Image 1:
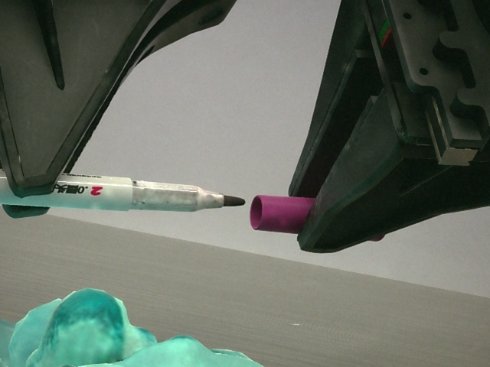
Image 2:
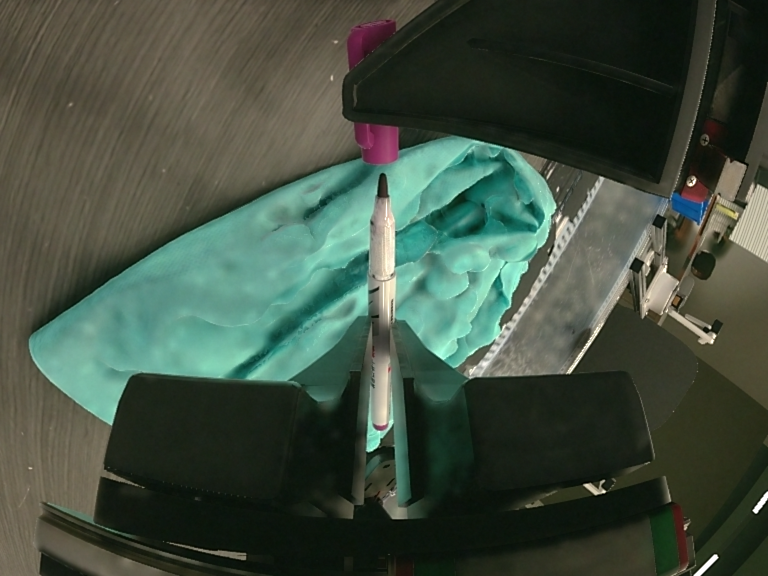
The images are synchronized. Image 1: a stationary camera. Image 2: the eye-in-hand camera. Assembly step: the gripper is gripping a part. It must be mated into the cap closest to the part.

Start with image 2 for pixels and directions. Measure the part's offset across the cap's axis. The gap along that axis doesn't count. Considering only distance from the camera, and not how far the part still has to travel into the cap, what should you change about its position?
Move it farther from the camera
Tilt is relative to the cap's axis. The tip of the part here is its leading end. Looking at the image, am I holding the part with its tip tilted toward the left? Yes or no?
No
